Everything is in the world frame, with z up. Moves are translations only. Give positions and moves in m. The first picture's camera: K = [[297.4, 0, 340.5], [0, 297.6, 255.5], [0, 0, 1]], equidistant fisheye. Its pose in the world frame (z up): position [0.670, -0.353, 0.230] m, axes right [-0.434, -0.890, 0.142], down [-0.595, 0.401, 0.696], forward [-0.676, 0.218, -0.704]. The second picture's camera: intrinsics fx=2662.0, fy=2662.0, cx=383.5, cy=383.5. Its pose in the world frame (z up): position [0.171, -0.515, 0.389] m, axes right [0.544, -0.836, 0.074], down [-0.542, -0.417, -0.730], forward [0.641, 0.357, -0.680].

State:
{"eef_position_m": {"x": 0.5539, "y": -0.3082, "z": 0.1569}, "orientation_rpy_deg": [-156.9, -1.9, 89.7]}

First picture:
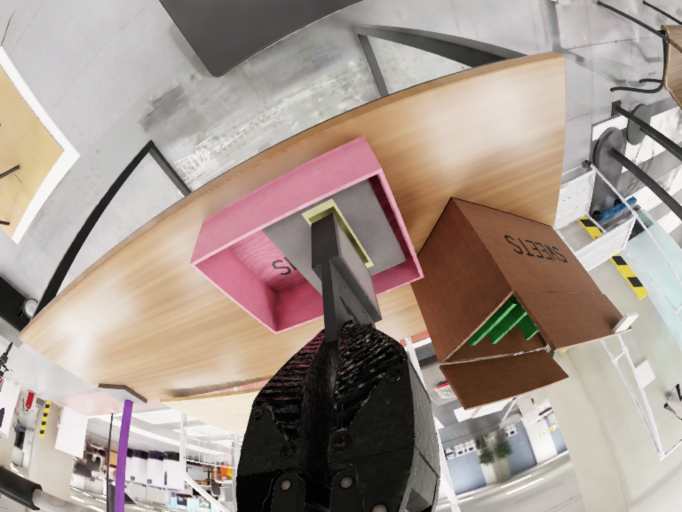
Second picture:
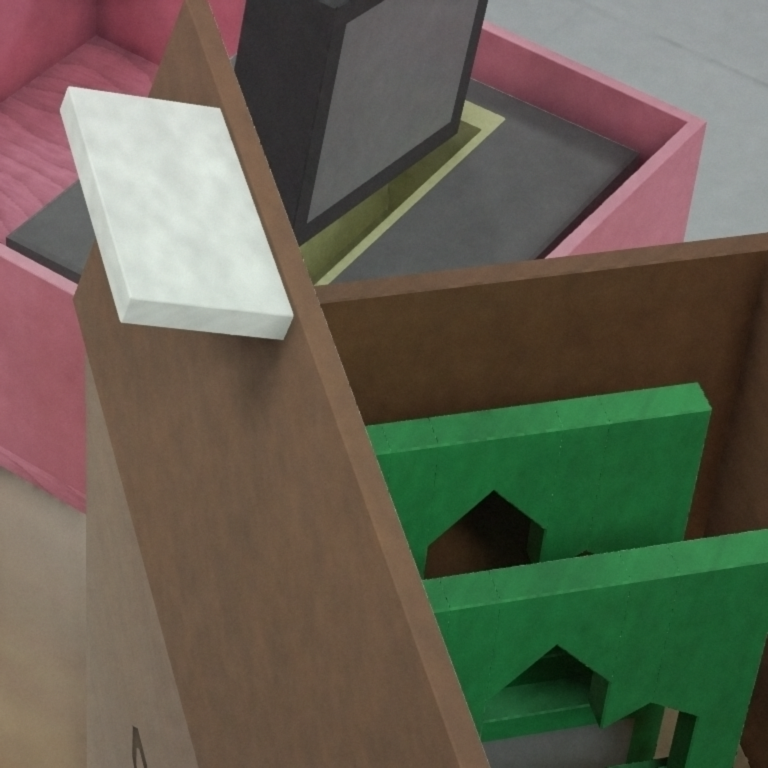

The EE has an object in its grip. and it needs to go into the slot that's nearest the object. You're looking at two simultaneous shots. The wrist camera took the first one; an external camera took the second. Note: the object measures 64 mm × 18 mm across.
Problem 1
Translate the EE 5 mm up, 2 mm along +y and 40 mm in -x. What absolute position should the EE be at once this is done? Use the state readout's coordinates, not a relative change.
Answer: {"x": 0.5139, "y": -0.3062, "z": 0.1619}

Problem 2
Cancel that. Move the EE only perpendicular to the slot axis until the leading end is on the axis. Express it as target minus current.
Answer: {"x": 0.0030, "y": -0.0013, "z": 0.0000}
